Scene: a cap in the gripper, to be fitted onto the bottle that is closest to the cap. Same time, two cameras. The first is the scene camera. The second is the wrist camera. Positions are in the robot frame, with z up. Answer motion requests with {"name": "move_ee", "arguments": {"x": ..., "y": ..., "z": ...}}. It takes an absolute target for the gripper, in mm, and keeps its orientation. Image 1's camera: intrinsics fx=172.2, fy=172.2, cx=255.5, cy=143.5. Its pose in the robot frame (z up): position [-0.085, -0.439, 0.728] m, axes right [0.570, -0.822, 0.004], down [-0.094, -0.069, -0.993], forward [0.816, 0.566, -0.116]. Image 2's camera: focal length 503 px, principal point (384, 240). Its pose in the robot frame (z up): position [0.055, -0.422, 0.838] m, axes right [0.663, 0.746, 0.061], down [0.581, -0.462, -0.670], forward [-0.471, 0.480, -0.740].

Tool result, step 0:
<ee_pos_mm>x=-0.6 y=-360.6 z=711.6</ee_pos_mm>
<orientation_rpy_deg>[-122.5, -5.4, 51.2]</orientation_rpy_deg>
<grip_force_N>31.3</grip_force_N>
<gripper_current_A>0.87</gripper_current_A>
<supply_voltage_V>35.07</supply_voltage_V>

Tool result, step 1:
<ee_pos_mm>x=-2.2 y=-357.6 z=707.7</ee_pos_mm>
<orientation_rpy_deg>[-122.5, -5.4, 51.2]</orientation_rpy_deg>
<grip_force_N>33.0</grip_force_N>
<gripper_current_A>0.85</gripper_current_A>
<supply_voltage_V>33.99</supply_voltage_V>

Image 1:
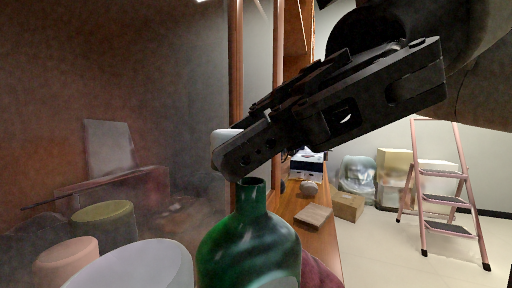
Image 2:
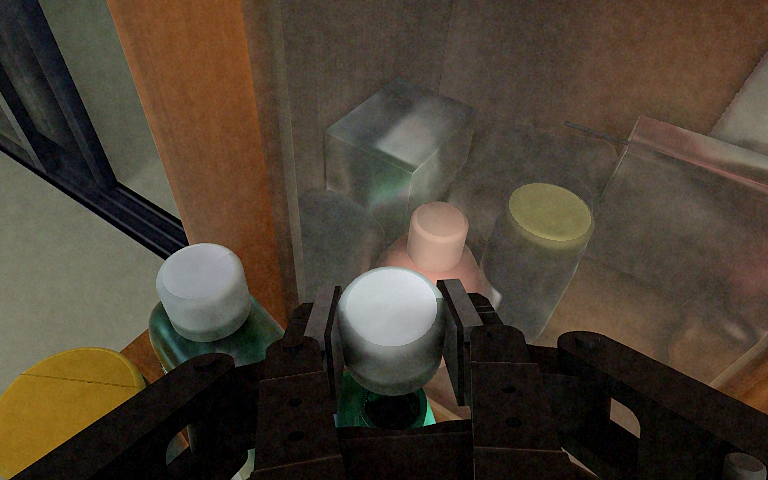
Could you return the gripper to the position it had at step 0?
{"name": "move_ee", "arguments": {"x": -0.6, "y": -360.6, "z": 711.6}}
